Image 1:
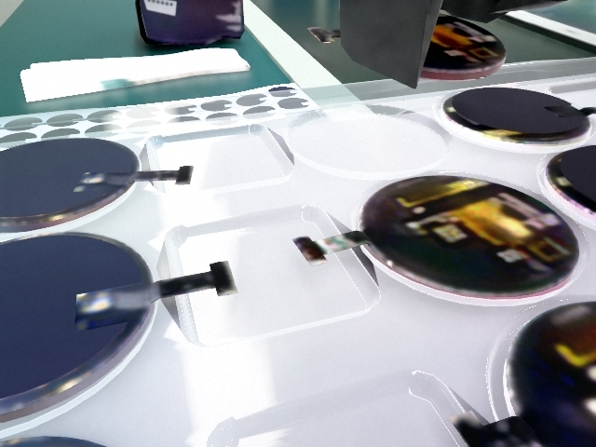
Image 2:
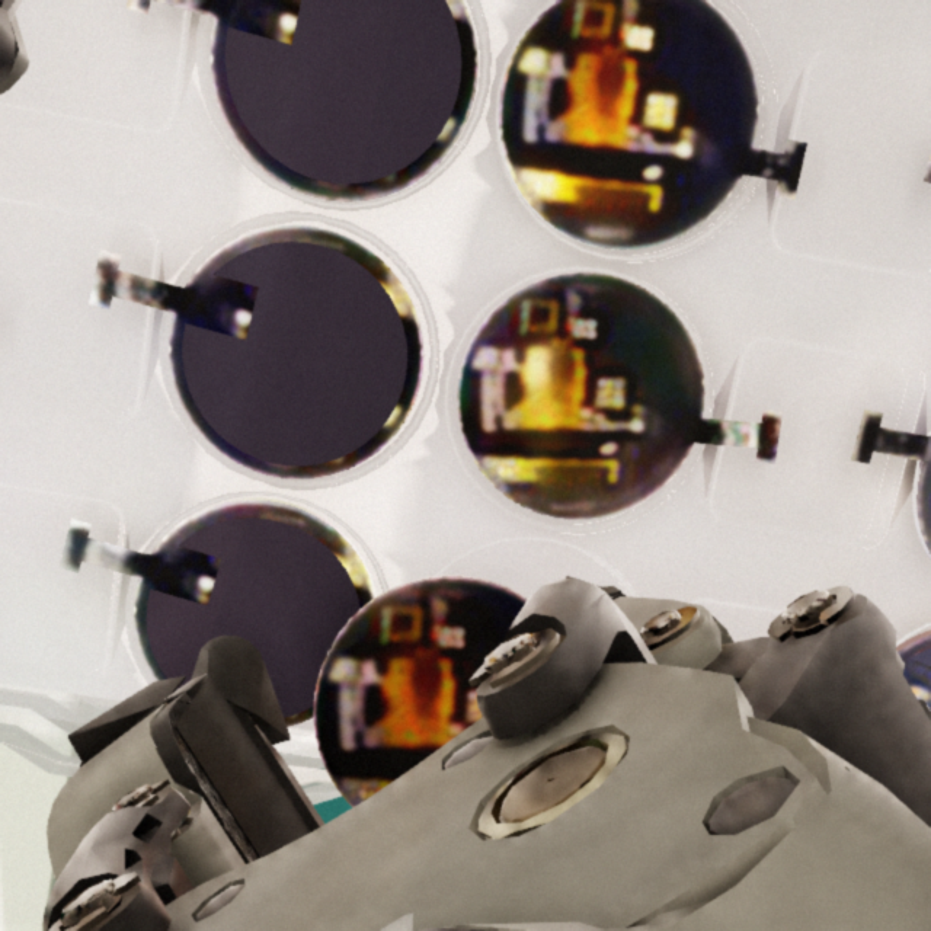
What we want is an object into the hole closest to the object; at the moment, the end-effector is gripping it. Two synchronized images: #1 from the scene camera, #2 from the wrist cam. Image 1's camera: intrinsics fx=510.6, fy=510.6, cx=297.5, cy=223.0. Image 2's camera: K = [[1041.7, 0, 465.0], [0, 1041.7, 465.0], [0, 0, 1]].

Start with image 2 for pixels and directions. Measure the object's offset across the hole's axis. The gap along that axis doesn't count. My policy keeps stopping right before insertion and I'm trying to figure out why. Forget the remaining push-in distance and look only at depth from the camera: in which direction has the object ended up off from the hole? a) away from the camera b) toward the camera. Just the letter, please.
b
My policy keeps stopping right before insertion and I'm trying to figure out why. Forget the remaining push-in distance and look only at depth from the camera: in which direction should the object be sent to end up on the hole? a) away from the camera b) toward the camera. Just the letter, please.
a
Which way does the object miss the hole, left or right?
left
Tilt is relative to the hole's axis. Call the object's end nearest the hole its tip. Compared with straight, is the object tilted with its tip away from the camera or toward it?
It's tilted with its tip away from the camera.
